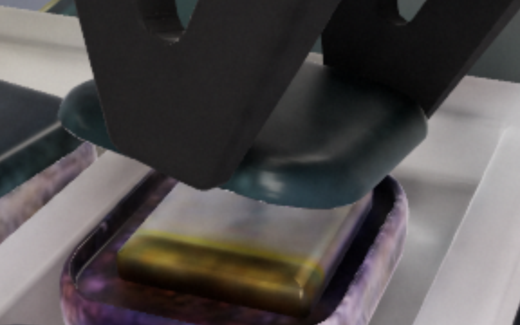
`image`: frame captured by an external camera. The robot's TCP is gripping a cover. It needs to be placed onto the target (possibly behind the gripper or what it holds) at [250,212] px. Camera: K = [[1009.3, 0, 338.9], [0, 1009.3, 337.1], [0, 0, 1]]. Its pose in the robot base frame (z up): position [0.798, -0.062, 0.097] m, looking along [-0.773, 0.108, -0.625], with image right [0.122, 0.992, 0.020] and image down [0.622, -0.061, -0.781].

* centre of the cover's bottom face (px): (258, 121)
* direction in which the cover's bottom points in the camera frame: [-0.20, 0.84, 0.50]
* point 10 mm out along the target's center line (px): (247, 146)
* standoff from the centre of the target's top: 12.6 mm
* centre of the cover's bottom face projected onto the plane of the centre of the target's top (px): (260, 206)
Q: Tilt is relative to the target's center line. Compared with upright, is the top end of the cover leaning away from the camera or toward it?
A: away
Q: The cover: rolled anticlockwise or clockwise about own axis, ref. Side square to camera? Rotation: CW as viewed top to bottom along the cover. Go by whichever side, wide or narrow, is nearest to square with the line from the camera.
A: clockwise
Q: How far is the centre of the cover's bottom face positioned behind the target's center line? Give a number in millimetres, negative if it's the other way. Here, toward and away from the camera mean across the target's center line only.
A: 1.5
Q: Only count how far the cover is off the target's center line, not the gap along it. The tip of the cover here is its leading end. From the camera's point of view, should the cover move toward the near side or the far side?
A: Toward the near side.
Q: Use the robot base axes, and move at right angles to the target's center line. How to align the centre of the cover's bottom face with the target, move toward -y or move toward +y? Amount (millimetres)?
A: -y, 1.5 mm
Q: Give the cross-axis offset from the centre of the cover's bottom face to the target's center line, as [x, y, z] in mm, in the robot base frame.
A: [1.5, -1.5, 0.0]
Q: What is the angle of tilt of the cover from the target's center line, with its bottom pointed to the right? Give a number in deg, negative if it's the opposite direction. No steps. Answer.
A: -11
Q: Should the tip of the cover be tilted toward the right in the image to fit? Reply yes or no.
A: yes
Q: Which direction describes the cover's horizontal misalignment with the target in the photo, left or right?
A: Right
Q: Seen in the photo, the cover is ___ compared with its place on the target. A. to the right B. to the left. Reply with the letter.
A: A
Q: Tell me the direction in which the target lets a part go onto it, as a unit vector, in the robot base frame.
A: [0.00, 0.00, -1.00]
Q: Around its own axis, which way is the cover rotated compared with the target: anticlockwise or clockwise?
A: clockwise
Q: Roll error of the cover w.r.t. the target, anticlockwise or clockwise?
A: clockwise
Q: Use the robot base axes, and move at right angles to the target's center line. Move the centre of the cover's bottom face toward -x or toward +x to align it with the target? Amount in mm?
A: +x, 1.5 mm
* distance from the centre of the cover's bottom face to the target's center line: 2.1 mm
